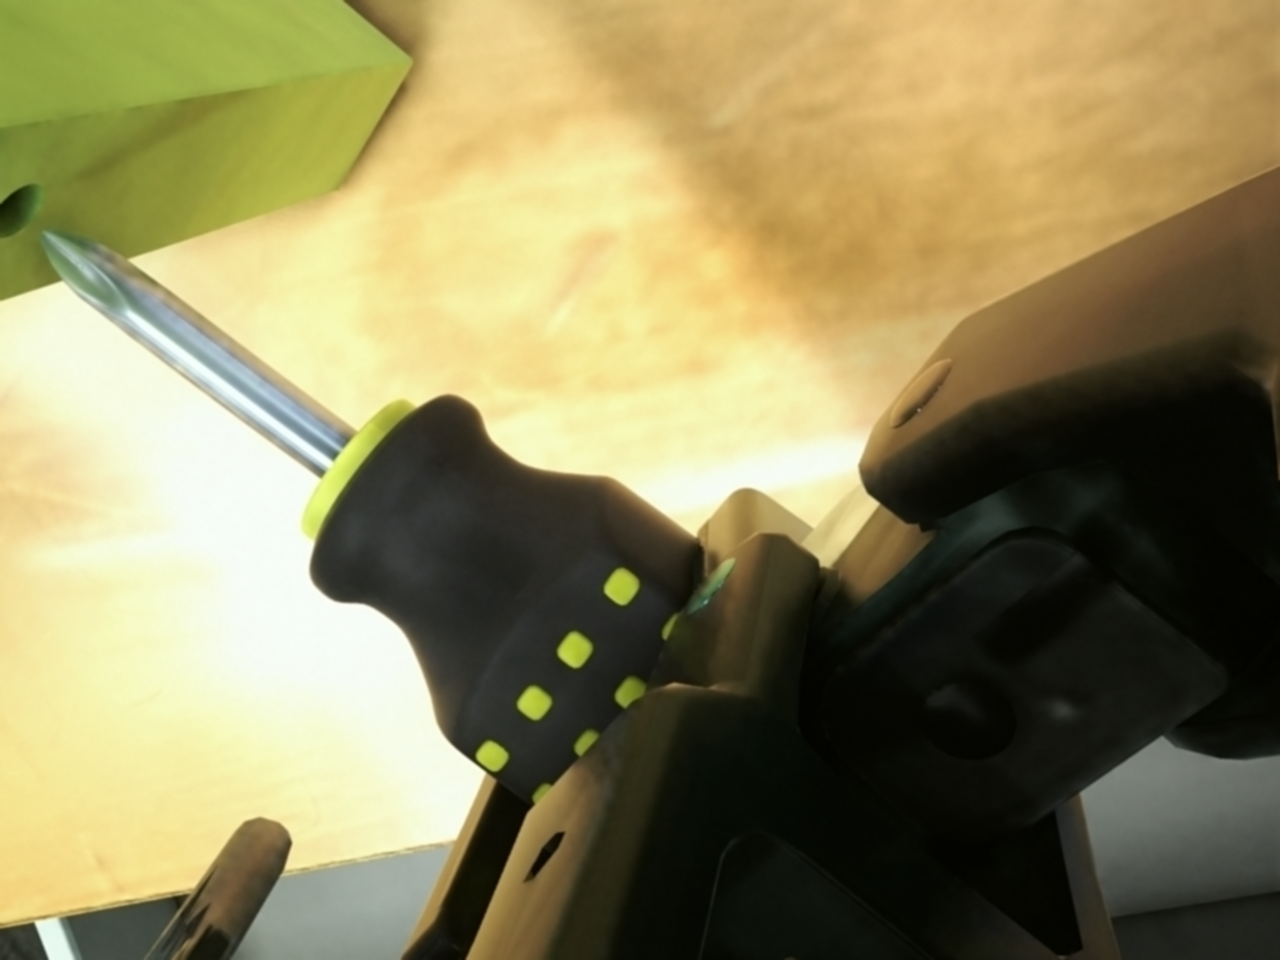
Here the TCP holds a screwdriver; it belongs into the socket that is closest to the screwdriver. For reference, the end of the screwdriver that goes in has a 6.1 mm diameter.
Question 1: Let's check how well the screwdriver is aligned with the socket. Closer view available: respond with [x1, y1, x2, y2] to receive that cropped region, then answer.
[0, 90, 330, 420]
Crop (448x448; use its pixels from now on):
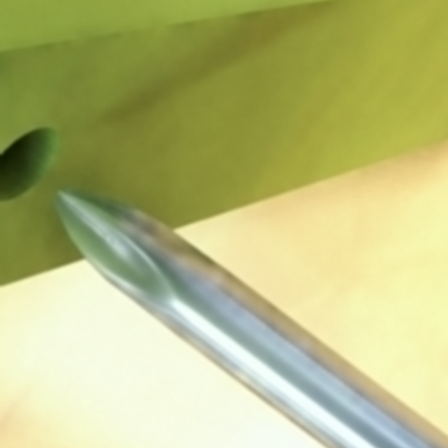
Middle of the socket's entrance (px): (23, 164)
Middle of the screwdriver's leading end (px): (61, 195)
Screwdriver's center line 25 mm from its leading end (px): (328, 397)
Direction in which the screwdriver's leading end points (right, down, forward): [-0.80, -0.60, 0.01]
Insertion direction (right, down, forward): [-0.77, -0.64, -0.04]
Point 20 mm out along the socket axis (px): (235, 338)
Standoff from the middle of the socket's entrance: 3.4 mm
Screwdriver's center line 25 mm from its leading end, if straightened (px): (324, 410)
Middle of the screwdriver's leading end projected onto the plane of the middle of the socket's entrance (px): (25, 166)

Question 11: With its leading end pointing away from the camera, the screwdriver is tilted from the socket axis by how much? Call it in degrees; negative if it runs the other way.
+3

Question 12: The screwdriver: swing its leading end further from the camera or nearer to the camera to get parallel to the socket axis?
Nearer

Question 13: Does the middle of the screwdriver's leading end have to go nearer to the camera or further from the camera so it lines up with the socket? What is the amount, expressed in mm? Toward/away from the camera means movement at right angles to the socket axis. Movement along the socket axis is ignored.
Nearer, 0.3 mm

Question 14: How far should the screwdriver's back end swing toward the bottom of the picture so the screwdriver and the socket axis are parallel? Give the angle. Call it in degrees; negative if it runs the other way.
+2

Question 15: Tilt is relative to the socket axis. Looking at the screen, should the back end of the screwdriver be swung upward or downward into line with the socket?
downward
